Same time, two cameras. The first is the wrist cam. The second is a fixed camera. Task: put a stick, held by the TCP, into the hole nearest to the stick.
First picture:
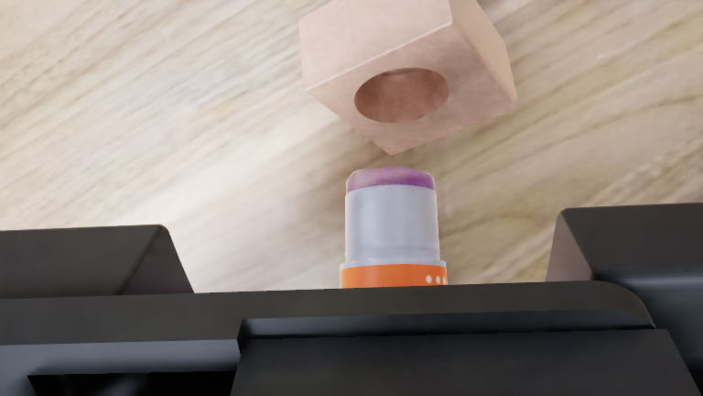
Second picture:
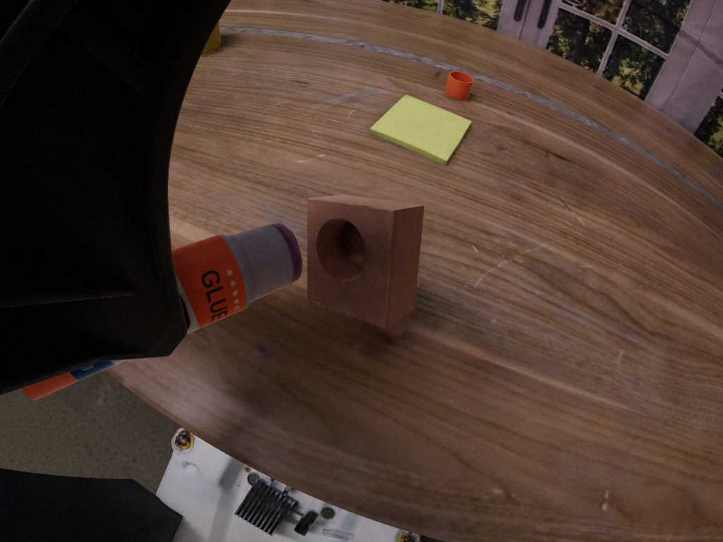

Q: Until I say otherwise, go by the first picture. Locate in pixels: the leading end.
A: (389, 174)

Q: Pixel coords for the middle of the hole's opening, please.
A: (402, 97)

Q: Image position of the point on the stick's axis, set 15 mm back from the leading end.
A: (391, 229)

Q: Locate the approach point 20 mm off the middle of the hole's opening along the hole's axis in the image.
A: (410, 158)

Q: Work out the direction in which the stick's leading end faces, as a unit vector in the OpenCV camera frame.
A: [-0.02, -0.98, 0.22]

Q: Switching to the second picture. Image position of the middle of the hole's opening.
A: (339, 250)

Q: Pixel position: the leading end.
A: (288, 250)

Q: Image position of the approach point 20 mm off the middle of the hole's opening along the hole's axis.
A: (306, 260)

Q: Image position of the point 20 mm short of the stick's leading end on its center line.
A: (241, 267)

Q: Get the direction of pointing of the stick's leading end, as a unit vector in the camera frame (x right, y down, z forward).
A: [0.73, -0.32, 0.61]

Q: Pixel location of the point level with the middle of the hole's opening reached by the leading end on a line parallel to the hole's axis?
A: (330, 240)

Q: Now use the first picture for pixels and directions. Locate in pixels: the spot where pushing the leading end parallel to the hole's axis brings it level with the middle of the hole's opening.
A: (379, 98)

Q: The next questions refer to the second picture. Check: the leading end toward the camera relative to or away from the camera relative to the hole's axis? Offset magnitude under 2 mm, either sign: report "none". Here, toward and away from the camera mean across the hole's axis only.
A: Away

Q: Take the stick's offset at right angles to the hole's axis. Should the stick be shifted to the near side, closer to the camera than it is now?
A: Yes

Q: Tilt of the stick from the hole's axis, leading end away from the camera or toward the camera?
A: Toward

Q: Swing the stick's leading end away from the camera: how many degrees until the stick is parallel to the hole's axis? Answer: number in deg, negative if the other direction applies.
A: +12

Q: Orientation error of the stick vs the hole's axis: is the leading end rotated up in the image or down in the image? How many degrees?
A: 4 degrees up

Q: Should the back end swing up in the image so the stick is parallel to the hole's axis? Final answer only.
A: Yes

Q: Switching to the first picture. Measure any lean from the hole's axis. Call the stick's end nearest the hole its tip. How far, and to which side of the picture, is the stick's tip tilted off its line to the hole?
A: 5° to the right

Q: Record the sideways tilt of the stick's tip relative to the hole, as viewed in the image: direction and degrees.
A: Right, 5°
